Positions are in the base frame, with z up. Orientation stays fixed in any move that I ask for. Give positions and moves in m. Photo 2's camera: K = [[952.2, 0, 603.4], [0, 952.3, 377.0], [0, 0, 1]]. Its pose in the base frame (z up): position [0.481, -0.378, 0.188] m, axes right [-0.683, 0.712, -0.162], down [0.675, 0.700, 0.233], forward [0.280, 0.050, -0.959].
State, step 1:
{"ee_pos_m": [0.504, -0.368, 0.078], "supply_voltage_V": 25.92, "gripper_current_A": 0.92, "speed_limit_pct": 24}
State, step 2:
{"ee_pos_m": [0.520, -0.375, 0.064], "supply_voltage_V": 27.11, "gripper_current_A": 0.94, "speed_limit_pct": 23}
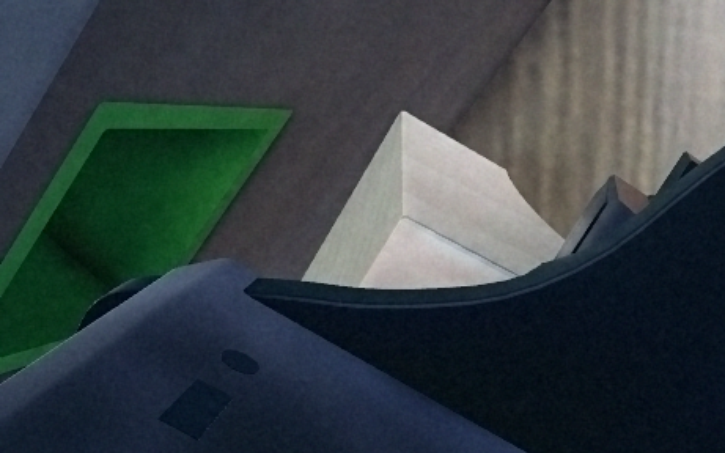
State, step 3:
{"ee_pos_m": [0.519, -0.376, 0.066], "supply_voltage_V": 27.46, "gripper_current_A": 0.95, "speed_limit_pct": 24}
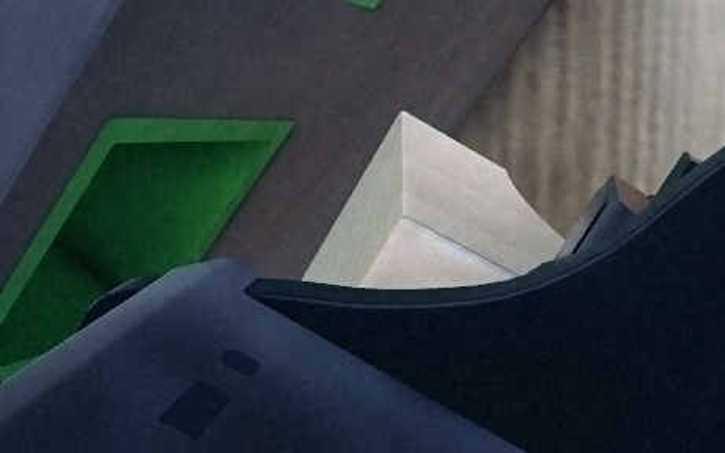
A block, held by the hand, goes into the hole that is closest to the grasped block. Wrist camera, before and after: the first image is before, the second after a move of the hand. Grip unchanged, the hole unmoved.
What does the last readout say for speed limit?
24%

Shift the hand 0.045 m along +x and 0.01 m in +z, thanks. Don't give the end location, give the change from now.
[0.045, 0.000, 0.010]

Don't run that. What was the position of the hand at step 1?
[0.504, -0.368, 0.078]
